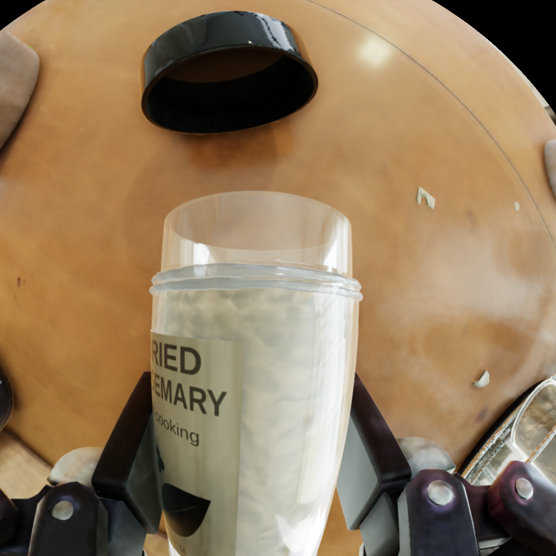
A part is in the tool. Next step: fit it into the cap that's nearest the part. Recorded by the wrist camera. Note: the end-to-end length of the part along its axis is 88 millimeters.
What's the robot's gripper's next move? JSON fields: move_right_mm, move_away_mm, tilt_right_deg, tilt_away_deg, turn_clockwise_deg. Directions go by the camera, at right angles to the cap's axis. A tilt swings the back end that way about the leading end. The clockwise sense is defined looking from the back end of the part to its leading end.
{"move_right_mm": -0.5, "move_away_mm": 4.7, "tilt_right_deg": 10, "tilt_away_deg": 15, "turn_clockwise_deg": 0}
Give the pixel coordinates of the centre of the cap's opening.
[231, 99]
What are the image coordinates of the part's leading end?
[257, 230]
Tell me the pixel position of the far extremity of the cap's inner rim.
[237, 130]
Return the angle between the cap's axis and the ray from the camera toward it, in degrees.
58°
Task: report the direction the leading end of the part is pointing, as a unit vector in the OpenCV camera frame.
[0.03, -1.00, -0.08]
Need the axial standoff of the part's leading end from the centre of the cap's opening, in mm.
36 mm
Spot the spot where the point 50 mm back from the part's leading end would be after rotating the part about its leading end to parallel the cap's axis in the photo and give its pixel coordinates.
[282, 421]
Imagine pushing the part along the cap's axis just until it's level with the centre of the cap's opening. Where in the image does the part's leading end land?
[231, 90]
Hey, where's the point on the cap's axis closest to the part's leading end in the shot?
[255, 232]
